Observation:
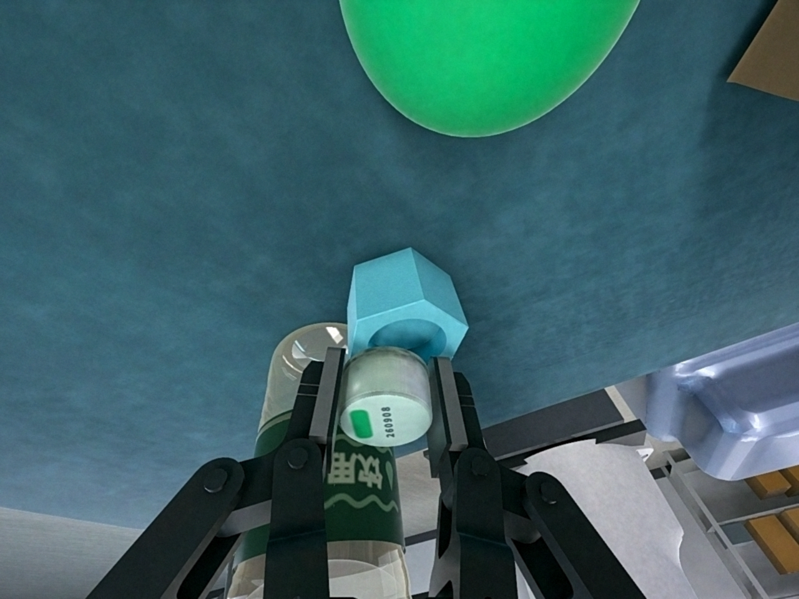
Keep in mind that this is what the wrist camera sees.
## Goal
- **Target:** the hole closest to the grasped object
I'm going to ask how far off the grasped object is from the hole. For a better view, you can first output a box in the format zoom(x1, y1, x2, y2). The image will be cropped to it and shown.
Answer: zoom(300, 270, 510, 480)
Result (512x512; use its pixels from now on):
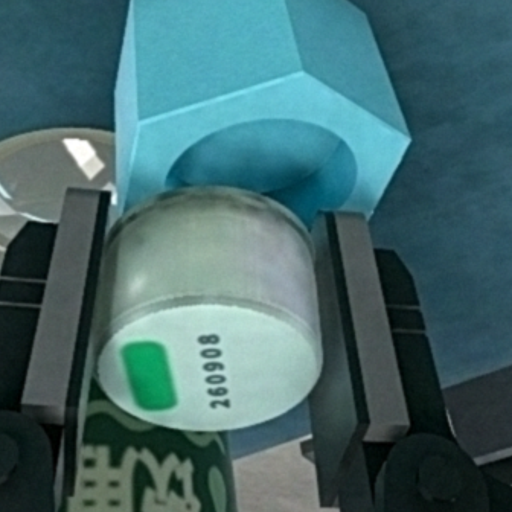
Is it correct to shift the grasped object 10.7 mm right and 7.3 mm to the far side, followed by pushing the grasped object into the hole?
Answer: No. Swing the grasped object's back end 5 degrees right and 7 degrees to the far side, pivoting on its leading end. Then make that move, and push it straight in.
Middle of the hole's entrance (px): (261, 186)
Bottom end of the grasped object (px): (208, 259)
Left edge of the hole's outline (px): (164, 200)
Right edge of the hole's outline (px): (357, 171)
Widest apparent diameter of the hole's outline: 195 px
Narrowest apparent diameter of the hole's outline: 122 px
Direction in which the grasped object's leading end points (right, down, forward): [-0.02, -0.60, 0.80]
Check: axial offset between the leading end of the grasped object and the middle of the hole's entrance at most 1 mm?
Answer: No
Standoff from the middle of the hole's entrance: 18.8 mm
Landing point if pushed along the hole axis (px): (198, 169)
